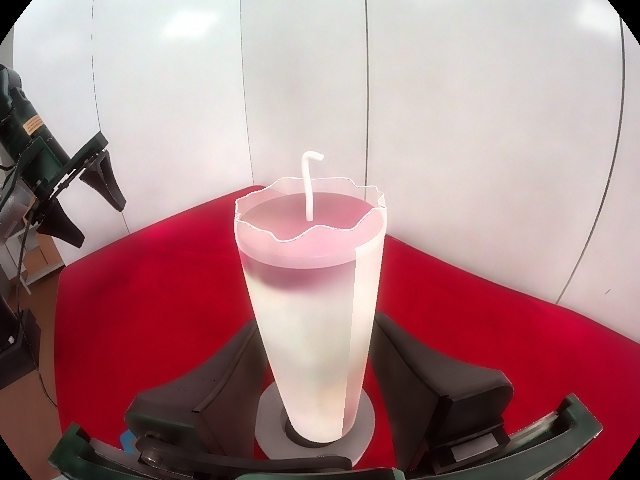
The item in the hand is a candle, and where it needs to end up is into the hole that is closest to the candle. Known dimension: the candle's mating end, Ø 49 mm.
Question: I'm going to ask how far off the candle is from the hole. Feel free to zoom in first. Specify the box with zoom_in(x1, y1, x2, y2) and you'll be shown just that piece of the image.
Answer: zoom_in(200, 210, 470, 480)
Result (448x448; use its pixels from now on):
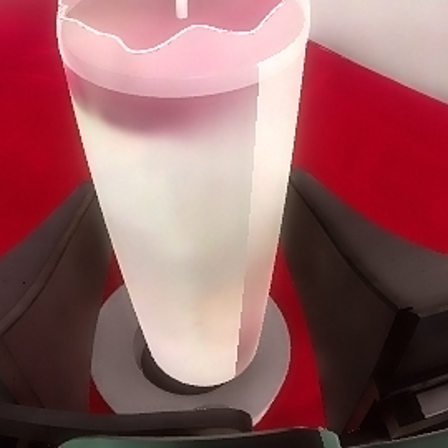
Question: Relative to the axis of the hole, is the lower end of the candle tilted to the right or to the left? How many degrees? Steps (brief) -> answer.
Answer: Lower end at [203, 337]
50 mm back along its center line: [199, 288]
If it were straight, that would be at [200, 291]
The difference has a component of 0.1 px to the right
At about 2.84 px/mm, that's 0.1 / 2.84 = 0.0 mm
Its upper end leans asin(0.0 / 50) = 0° that way
So: 0°
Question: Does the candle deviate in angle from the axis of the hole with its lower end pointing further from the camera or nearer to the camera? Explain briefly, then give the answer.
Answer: If it were straight, the candle would be seen about 20° from end-on
It's seen about 22° from end-on
Its upper end leans 22 - 20 = 2° further from the camera, so its lower end points nearer to the camera
So: Nearer
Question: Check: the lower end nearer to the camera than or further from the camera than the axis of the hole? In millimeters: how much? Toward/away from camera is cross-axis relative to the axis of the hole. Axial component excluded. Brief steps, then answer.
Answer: Lower end at [203, 337], hole at [188, 344]
Gap along the axis ≈ 0.8 mm
Pushed straight in, it lands at [203, 338]
Its miss has a component of 4.9 px further from the camera
Scale that way ≈ 1.97 px/mm
Offset = 4.9 / 1.97 = 2.5 mm
So: Further, 2.5 mm
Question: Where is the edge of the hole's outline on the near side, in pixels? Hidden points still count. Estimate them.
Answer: [193, 395]
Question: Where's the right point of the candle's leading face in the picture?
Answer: [257, 330]
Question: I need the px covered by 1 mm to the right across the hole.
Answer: 2.3
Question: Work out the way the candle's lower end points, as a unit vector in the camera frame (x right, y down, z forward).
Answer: [0.03, 0.87, 0.50]
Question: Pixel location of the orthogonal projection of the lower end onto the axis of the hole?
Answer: [188, 344]
